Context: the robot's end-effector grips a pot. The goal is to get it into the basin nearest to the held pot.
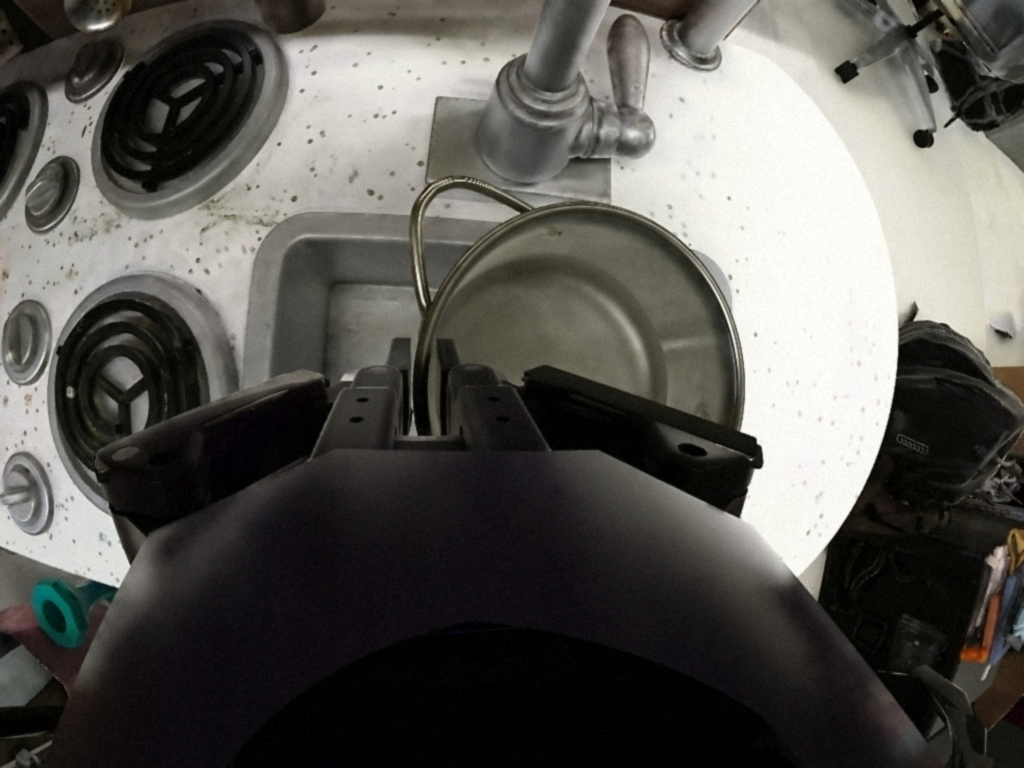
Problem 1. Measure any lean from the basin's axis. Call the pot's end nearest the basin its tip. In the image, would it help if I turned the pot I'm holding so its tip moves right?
Yes
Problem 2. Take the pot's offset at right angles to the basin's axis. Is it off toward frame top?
Yes
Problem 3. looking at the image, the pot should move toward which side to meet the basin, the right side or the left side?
the left side
